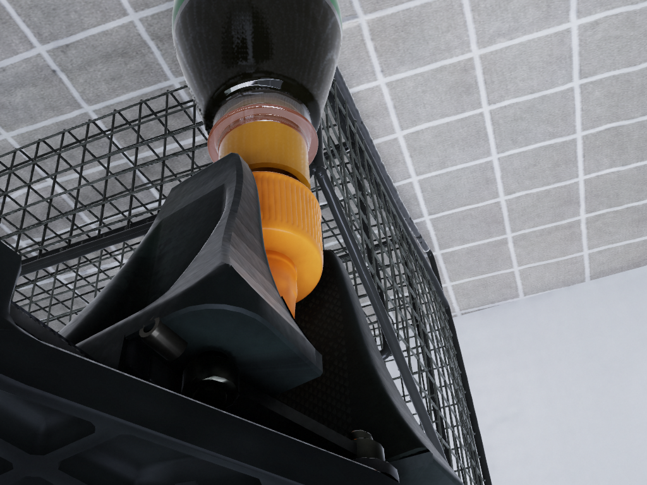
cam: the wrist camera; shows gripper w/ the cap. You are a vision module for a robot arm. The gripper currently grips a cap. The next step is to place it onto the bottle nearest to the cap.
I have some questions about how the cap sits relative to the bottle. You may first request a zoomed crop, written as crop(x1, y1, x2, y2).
crop(150, 120, 340, 310)
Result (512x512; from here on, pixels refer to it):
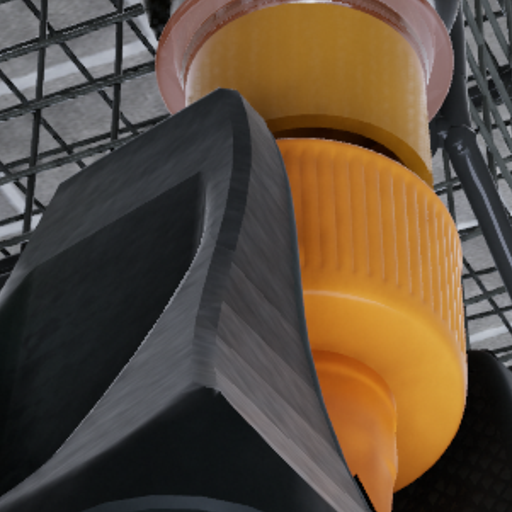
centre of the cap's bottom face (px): (297, 266)
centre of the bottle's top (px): (311, 201)
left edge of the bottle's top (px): (184, 206)
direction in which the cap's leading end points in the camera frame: [-0.10, -0.68, 0.73]
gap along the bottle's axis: 10.3 mm
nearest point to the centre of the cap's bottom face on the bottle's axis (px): (314, 280)
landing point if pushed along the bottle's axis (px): (294, 186)
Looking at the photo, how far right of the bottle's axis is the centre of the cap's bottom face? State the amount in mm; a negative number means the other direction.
-1.6
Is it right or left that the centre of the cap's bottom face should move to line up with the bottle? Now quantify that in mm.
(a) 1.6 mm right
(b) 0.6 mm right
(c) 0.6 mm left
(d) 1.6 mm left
a
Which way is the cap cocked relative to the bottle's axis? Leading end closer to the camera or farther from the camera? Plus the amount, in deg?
9° farther
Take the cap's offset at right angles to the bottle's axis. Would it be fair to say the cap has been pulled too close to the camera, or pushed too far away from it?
pulled
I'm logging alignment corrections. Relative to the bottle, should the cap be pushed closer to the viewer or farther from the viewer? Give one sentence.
It should be pushed farther from the viewer.
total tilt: 9°
